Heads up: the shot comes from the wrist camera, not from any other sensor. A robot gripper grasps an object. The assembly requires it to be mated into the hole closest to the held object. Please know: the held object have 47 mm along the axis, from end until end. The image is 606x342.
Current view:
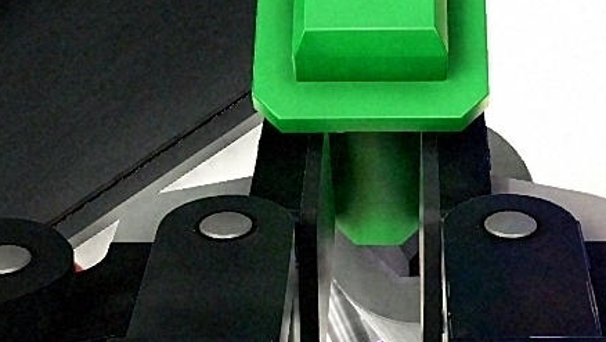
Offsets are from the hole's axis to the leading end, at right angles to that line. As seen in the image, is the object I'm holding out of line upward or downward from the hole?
downward
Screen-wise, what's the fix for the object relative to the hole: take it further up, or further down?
Take it further up on the screen.
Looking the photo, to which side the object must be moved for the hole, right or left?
Right
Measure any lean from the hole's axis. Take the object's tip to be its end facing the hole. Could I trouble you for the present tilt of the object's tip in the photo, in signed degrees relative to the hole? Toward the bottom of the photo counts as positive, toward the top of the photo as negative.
+7°
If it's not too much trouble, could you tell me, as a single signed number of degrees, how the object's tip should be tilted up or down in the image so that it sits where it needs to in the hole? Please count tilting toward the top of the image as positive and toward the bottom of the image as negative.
+7°
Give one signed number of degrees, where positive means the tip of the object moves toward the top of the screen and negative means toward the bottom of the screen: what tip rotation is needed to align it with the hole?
7
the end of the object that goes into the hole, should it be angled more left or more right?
right
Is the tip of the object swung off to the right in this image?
No.
